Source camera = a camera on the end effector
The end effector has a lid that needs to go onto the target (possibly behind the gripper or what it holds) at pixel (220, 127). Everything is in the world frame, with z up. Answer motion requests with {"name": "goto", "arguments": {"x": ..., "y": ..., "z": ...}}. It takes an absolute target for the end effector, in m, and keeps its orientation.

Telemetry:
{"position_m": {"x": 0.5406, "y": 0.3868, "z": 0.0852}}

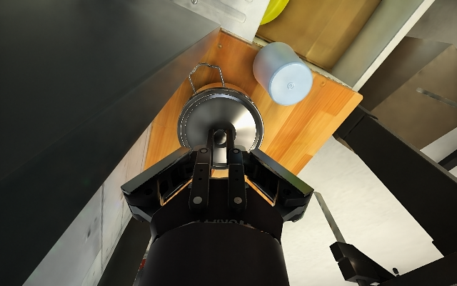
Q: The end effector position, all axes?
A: {"x": 0.5406, "y": 0.3868, "z": 0.0852}
